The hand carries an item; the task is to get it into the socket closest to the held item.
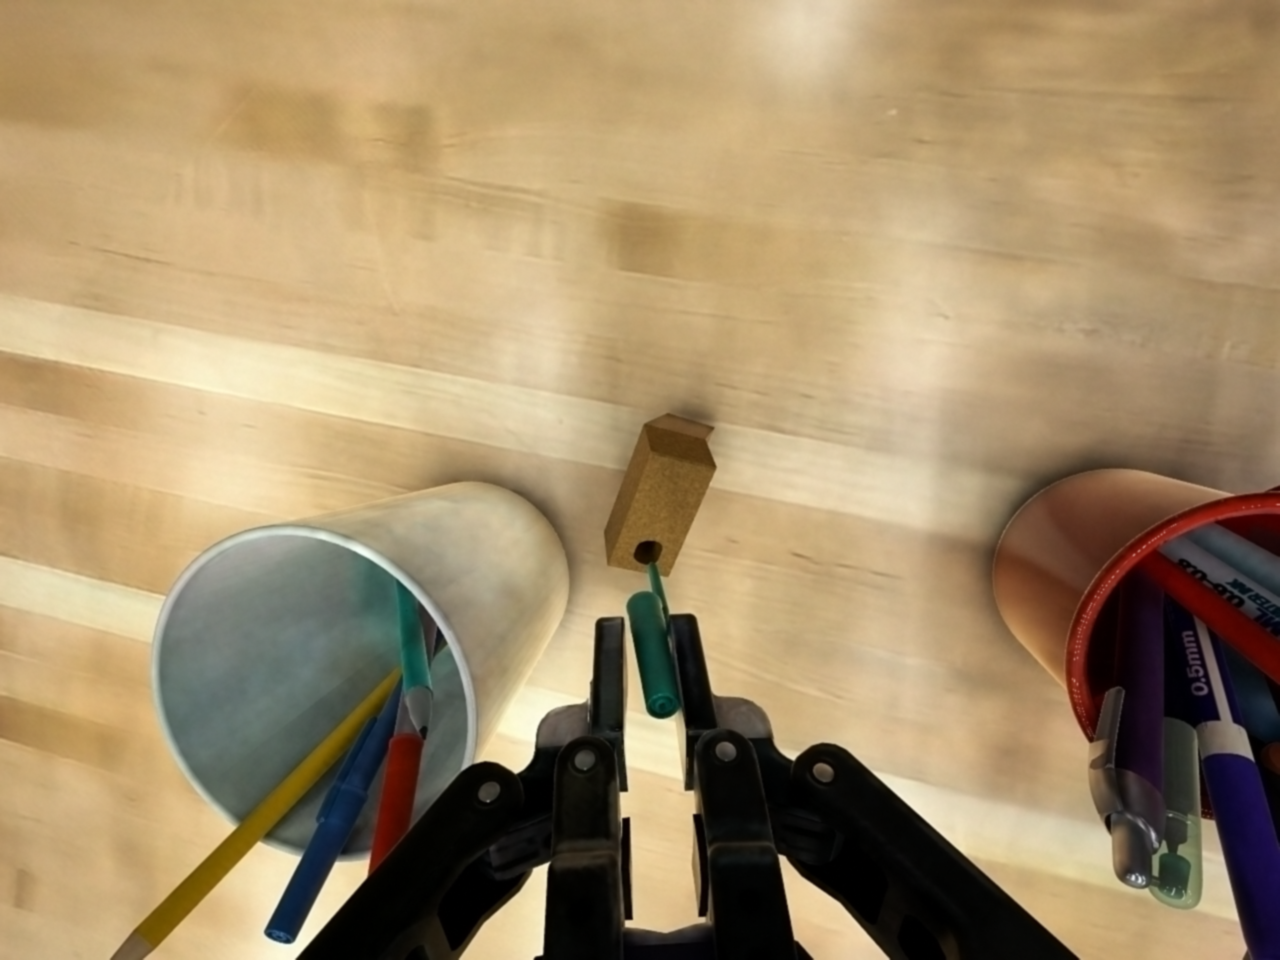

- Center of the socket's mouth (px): [647, 552]
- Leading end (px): [651, 565]
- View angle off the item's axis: 32 deg
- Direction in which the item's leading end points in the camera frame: [-0.09, -0.41, 0.91]
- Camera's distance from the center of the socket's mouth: 21.8 cm
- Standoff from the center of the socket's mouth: 11.7 mm
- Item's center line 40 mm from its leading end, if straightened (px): [670, 662]
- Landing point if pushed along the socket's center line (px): [647, 543]
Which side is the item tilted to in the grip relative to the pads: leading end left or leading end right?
Left
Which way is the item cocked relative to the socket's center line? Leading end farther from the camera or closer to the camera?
Farther
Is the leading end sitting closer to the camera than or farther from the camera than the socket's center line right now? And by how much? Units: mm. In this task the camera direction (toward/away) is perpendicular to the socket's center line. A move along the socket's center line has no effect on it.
Closer, 3.8 mm
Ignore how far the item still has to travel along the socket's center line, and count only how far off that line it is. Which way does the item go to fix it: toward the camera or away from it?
Away from the camera, 3.8 mm.
